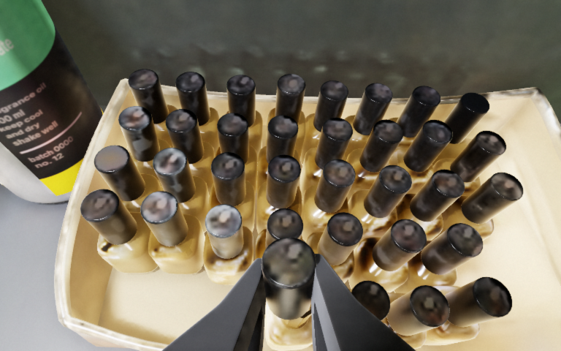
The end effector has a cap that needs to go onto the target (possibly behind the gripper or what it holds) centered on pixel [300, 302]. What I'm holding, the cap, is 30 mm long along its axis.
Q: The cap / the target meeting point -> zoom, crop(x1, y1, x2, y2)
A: crop(250, 230, 360, 340)
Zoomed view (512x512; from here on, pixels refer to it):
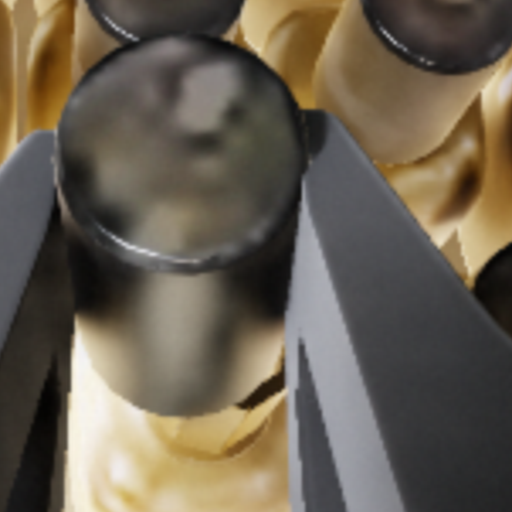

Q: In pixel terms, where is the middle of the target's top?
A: (237, 335)

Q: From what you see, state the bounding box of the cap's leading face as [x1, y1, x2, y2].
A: [77, 211, 287, 423]

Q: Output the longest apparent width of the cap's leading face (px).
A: 213 px

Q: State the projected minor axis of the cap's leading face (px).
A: 210 px

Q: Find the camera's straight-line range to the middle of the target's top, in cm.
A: 14.6 cm

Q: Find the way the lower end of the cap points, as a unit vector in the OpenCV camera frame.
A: [0.02, 0.62, 0.78]

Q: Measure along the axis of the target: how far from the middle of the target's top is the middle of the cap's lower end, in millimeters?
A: Hard to tell from nearly end-on: probably 6 to 21 mm. A side view would settle it.

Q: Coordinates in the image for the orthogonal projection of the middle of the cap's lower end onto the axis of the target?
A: (261, 292)

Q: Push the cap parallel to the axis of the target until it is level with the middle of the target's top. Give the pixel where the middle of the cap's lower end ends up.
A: (165, 354)

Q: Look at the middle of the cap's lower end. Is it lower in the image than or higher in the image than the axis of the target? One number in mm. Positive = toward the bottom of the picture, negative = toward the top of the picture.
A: 1.6

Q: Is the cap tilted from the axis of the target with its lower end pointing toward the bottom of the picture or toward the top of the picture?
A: Down

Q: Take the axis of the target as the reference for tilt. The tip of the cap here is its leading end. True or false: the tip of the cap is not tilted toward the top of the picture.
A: True

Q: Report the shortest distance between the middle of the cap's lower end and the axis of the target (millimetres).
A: 6.3 mm
